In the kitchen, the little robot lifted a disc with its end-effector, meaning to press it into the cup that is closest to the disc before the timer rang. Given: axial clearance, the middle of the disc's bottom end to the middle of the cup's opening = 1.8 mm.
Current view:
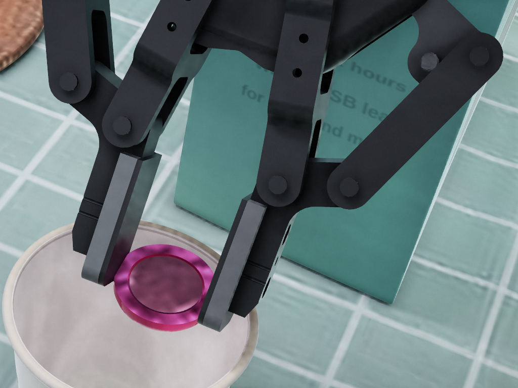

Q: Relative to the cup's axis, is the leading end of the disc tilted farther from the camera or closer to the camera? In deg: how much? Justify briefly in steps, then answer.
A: If it were straight, the disc would be seen about 42° from end-on
It's seen about 41° from end-on
Its tail end leans 42 - 41 = 1° closer to the camera, so its leading end points farther from the camera
Answer: 1° farther
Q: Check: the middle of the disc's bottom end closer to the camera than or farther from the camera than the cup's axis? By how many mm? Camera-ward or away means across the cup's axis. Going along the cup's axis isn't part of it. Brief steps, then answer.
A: Leading end at [163, 296], cup at [133, 305]
Gap along the axis ≈ 1.8 mm
Pushed straight in, it lands at [162, 301]
Its miss has a component of 9.3 px farther from the camera
Scale that way ≈ 2.61 px/mm
Offset = 9.3 / 2.61 = 3.6 mm
Answer: 3.6 mm farther
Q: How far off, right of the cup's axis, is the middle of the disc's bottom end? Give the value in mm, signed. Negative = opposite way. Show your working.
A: Leading end at [163, 296], cup at [133, 305]
Gap along the axis ≈ 1.8 mm
Pushed straight in, it lands at [162, 301]
Its miss has a component of 28.4 px right
Scale that way ≈ 3.49 px/mm
Offset = 28.4 / 3.49 = 8.1 mm
Answer: 8.1
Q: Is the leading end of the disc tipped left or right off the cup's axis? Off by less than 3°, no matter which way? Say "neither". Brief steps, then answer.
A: Leading end at [163, 296]
10 mm back along its center line: [168, 274]
If it were straight, that would be at [167, 273]
The difference has a component of 0.6 px right
At about 3.55 px/mm, that's 0.6 / 3.55 = 0.2 mm
Its tail end leans asin(0.2 / 10) = 1° that way, so its leading end points left
Answer: neither
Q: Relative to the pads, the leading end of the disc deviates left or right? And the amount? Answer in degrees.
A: 0°
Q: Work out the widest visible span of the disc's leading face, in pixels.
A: 97
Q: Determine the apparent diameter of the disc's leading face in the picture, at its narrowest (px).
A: 73
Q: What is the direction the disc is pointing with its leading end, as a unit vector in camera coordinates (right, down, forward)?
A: [-0.18, 0.70, 0.69]
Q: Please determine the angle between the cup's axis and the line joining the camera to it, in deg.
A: 41
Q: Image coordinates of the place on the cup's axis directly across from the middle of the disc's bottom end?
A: [133, 301]
